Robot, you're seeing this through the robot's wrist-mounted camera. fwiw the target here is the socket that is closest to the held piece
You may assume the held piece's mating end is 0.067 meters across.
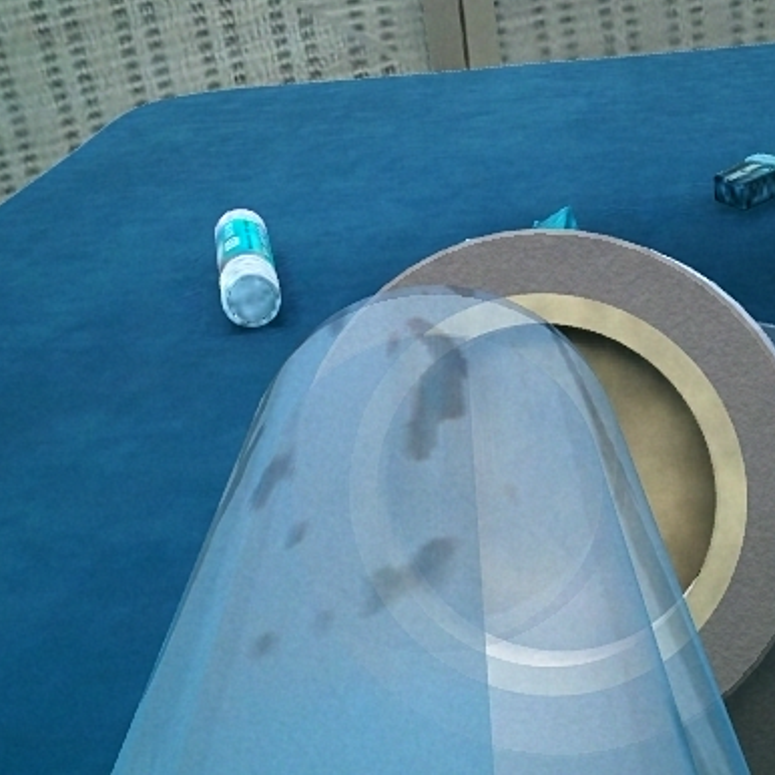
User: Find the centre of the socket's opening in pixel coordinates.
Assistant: (541, 495)
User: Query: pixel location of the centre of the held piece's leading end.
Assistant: (435, 461)
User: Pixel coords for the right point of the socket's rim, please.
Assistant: (716, 501)
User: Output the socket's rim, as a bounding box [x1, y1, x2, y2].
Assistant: [376, 323, 715, 665]
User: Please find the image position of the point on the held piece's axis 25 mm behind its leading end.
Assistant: (435, 512)
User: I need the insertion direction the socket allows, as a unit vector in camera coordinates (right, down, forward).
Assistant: [0.24, -0.04, 0.97]
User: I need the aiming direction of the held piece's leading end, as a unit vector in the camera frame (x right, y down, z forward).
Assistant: [-0.01, -0.28, 0.96]
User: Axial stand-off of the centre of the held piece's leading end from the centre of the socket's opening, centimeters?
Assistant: Hard to tell when looking along the axis: probably 0.70 to 3.70 cm. A look from the side would settle it.
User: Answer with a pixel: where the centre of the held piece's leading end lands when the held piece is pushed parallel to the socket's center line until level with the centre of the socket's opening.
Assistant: (476, 444)
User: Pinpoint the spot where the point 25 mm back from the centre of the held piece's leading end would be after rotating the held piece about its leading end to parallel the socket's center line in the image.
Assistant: (397, 476)
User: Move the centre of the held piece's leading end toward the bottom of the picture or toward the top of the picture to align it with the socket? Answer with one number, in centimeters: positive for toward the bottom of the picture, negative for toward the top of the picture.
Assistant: 1.00
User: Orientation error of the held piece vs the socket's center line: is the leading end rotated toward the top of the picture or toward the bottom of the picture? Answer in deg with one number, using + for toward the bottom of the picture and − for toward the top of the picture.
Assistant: -14
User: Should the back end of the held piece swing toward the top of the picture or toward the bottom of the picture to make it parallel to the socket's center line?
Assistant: up
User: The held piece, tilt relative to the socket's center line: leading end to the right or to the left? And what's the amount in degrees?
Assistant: 14 degrees left
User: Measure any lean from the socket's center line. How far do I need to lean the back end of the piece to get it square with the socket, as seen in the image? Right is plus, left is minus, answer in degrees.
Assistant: -14°
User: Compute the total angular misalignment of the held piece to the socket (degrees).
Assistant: 20
